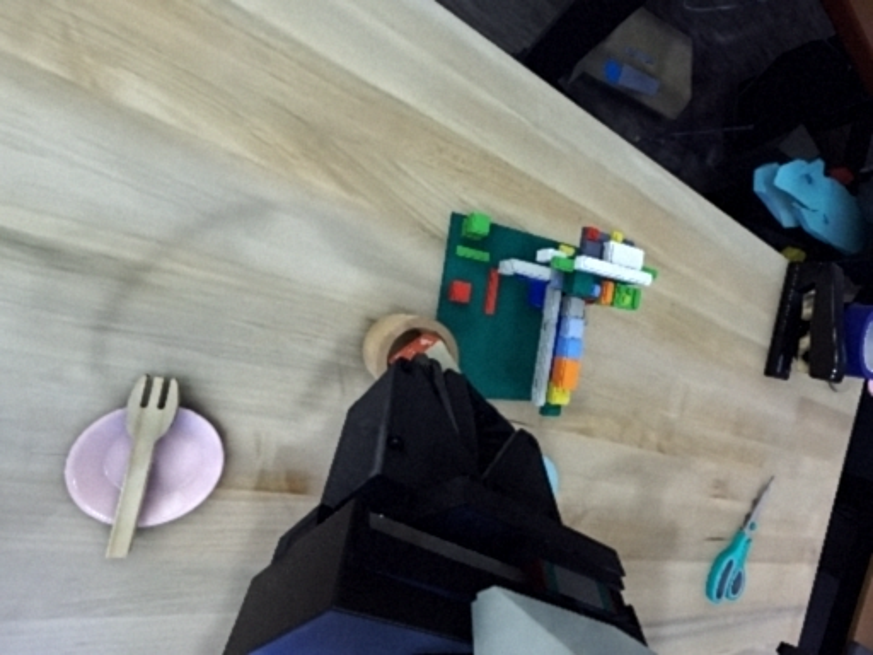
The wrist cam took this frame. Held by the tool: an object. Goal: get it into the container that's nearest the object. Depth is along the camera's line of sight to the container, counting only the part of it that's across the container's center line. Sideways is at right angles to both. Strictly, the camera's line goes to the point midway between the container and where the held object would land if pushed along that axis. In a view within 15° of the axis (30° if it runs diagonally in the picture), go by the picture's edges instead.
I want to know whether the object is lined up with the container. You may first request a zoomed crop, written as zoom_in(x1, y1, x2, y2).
zoom_in(320, 260, 500, 440)
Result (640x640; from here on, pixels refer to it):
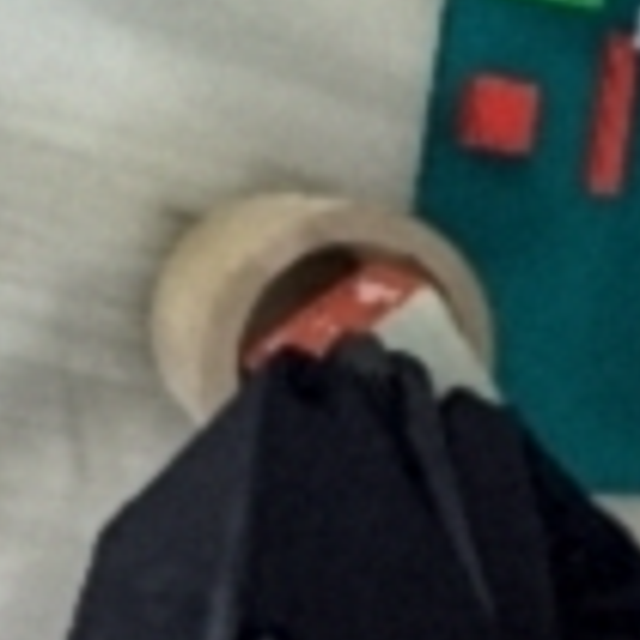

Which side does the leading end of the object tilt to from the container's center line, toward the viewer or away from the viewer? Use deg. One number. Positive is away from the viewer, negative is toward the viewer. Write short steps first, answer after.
Leading end at (348, 374)
10 mm back along its center line: (366, 384)
If it were straight, that would be at (366, 384)
The difference has a component of 0.4 px away from the viewer
At about 5.21 px/mm, that's 0.4 / 5.21 = 0.1 mm
Its tail end leans asin(0.1 / 10) = 1° that way, so its leading end points toward the viewer
Answer: -1

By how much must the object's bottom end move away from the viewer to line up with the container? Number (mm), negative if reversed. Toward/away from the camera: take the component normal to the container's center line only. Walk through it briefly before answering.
Leading end at (348, 374), container at (355, 359)
Gap along the axis ≈ 1.6 mm
Pushed straight in, it lands at (346, 372)
Its miss has a component of 2.1 px toward the viewer
Scale that way ≈ 4.99 px/mm
Offset = 2.1 / 4.99 = 0.4 mm
Answer: 0.4

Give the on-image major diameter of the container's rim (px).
236 px

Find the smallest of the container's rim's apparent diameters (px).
219 px

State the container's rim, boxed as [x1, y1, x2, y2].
[238, 243, 464, 475]

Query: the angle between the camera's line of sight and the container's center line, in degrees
21°
